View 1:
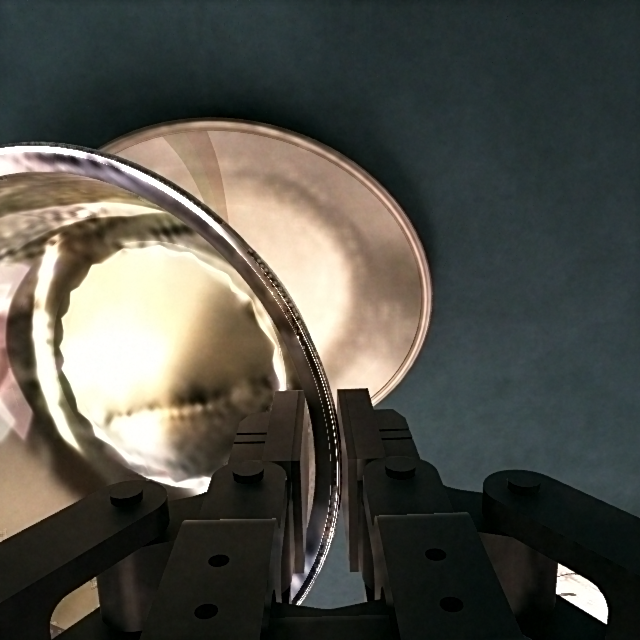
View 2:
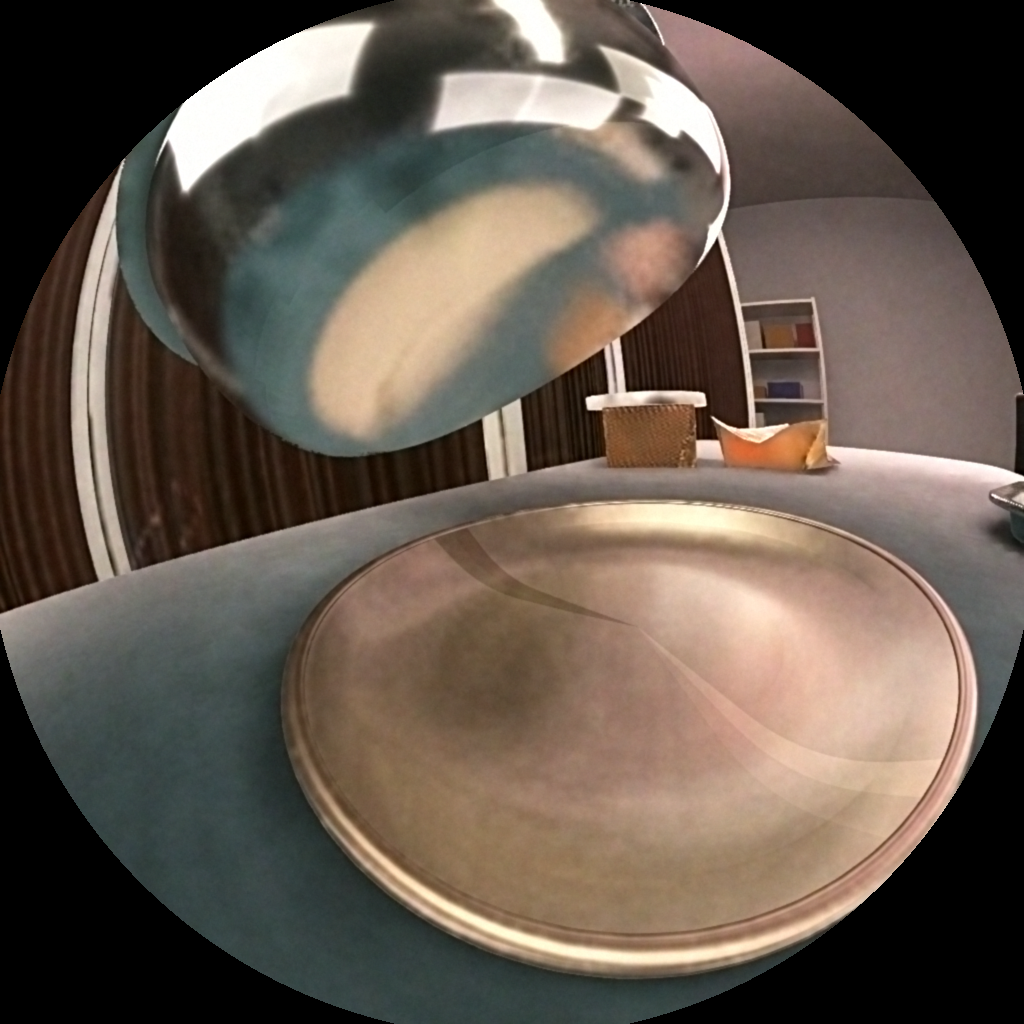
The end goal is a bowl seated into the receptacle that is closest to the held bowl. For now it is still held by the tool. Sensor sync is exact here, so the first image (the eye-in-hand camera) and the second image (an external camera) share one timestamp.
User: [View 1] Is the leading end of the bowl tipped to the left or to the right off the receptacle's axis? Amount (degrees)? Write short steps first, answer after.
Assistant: Leading end at [166, 368]
30 mm back along its center line: [104, 409]
If it were straight, that would be at [142, 449]
The difference has a component of 45.3 px to the left
At about 4.14 px/mm, that's 45.3 / 4.14 = 10.9 mm
Its rear end leans asin(10.9 / 30) = 21° that way, so its leading end points to the right
So: right, 21 degrees
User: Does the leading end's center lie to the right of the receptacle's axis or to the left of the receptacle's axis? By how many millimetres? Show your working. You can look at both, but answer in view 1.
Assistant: Leading end at [166, 368], receptacle at [232, 309]
Gap along the axis ≈ 44.0 mm
Pushed straight in, it lands at [193, 279]
Its miss has a component of 45.0 px to the left
Scale that way ≈ 3.0 px/mm
Offset = 45.0 / 3.0 = 15.0 mm
So: left, 15.0 mm
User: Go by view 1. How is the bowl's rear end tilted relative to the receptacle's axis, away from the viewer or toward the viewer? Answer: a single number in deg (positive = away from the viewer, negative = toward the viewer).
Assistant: -16
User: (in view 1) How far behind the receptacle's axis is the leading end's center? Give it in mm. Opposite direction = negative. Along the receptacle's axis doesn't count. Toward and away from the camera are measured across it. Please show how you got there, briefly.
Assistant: View 1: leading end at [166, 368], receptacle at [232, 309]
View 2: leading end at [540, 351], receptacle at [640, 569]
Let g be the gap along the axis, d the offset away from view 1's camera, and s the offset to the right in view 1
s ≈ -15.0 mm
In view 1 it looks 20.2 mm out along the axis: 0.62 g + 0.78 d + 0.04 s = 20.2
In view 2 it looks 39.1 mm out along the axis: 0.92 g - 0.3 d + 0.26 s = 39.1
Solving: g = 44.0 mm, d = -8.3 mm
So: -8.3
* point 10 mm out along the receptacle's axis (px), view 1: [228, 327]
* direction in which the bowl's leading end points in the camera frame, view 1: [0.31, -0.27, 0.91]
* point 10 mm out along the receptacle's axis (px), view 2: [641, 522]
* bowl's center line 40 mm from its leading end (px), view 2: [442, 216]
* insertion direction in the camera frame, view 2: [0.09, 0.97, 0.23]
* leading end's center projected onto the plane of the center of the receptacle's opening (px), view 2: [557, 573]
